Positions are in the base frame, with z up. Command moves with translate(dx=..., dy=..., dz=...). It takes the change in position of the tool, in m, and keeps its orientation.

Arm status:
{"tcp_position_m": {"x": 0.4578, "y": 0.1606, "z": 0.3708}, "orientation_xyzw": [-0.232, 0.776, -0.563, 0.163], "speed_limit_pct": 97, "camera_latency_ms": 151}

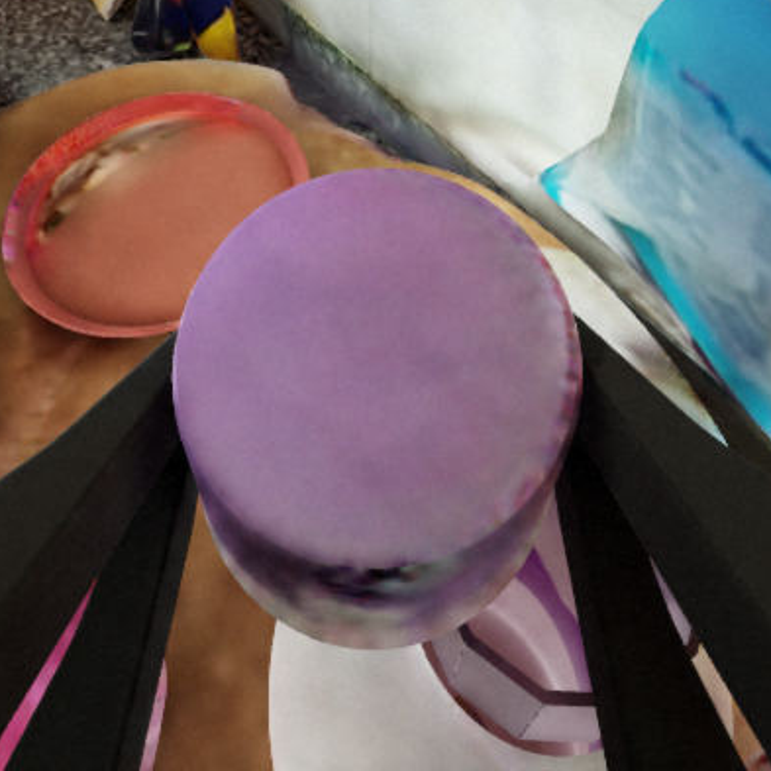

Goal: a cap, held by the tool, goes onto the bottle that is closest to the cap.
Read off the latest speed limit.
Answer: 97%
